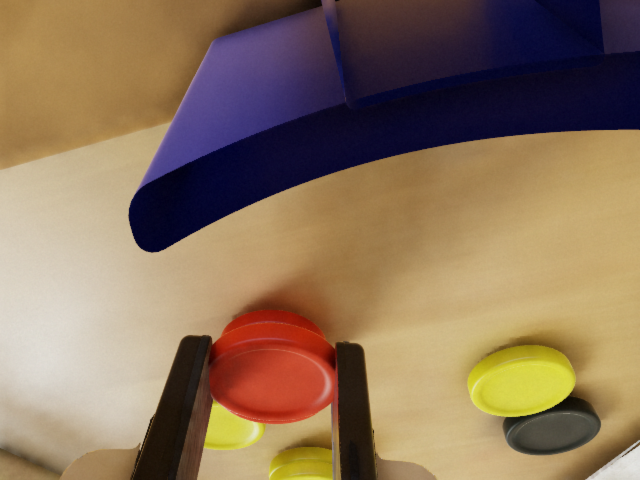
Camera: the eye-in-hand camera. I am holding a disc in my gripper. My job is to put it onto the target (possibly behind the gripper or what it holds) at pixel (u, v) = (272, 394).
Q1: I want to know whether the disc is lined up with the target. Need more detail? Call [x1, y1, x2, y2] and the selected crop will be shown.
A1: [120, 180, 420, 480]
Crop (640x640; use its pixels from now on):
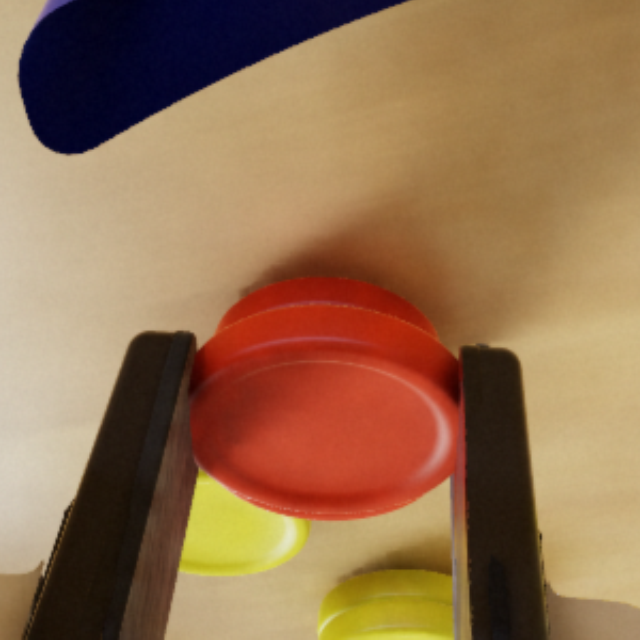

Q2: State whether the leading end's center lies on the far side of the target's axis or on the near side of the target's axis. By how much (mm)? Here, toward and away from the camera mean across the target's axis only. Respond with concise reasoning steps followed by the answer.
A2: Leading end at (329, 394), target at (325, 458)
Gap along the axis ≈ 4.3 mm
Pushed straight on, it lands at (331, 362)
Its miss has a component of 95.7 px to the near side
Scale that way ≈ 4.92 px/mm
Offset = 95.7 / 4.92 = 19.5 mm
Answer: 19.5 mm to the near side

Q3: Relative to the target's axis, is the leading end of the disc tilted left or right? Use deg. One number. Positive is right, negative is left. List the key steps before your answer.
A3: Leading end at (329, 394)
10 mm back along its center line: (322, 475)
If it were straight, that would be at (322, 475)
The difference has a component of 0.4 px left
At about 9.67 px/mm, that's 0.4 / 9.67 = 0.0 mm
Its back end leans asin(0.0 / 10) = 0° that way
Answer: 0
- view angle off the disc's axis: 54 deg
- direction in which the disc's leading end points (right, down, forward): [0.00, -0.64, 0.77]
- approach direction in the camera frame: [0.00, -0.64, 0.77]
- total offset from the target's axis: 19.4 mm
